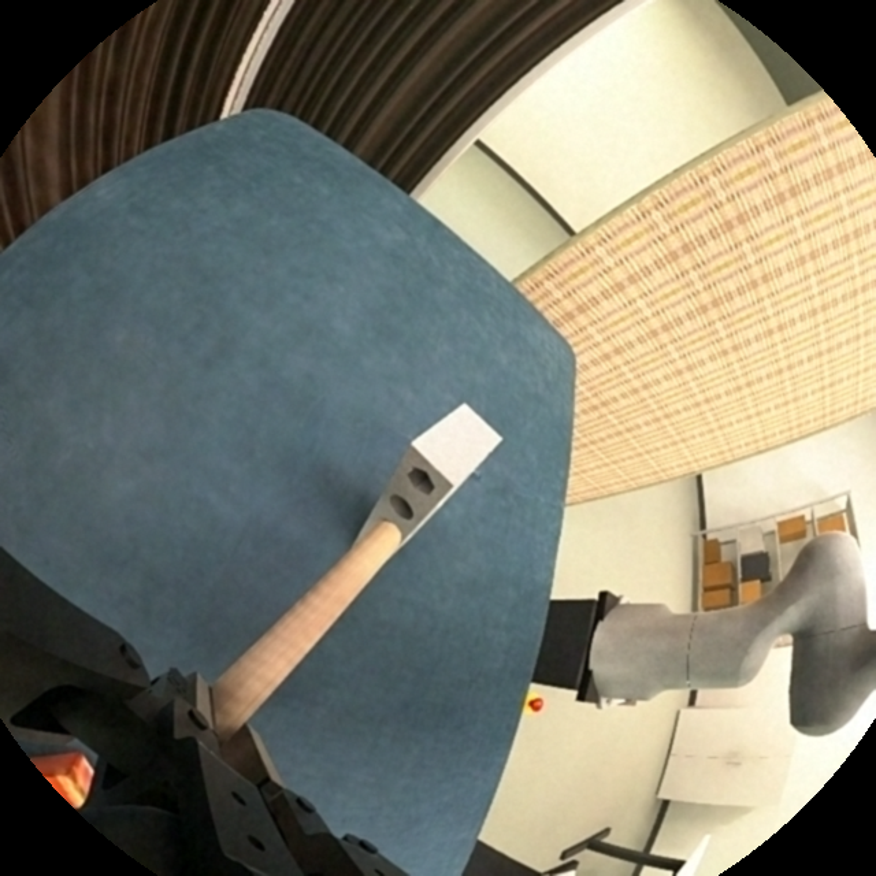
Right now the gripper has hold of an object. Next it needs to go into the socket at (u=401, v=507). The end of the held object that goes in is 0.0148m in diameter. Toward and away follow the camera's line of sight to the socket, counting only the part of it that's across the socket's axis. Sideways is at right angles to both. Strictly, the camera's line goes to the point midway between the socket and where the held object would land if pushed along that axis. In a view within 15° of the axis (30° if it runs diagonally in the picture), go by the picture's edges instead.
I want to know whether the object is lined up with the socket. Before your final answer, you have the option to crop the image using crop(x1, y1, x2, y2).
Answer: crop(290, 440, 470, 620)
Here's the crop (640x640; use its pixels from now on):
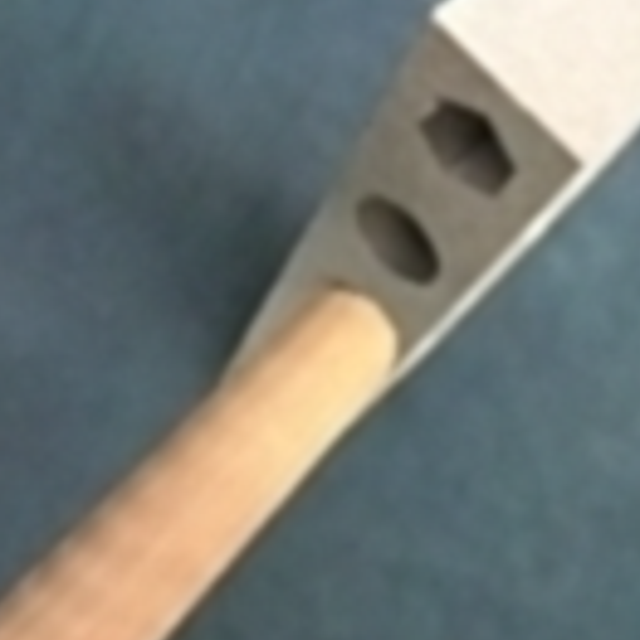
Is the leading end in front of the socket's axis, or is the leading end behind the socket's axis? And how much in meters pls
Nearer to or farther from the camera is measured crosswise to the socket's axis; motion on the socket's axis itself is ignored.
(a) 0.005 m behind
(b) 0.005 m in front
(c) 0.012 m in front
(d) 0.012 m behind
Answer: c
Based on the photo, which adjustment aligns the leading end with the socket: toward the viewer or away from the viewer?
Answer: away
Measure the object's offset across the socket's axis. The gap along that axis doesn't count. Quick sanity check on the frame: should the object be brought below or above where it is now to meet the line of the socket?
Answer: Above
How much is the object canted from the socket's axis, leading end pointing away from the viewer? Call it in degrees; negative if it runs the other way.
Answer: 21.3
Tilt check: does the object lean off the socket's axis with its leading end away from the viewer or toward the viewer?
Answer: away
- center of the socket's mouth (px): (396, 240)
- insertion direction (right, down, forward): [0.60, -0.47, 0.65]
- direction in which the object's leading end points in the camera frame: [0.35, -0.31, 0.88]
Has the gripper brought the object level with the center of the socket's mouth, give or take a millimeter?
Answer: no
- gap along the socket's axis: 0.021 m
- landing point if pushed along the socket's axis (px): (450, 242)
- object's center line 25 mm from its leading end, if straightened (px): (225, 443)
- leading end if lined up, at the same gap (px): (302, 322)
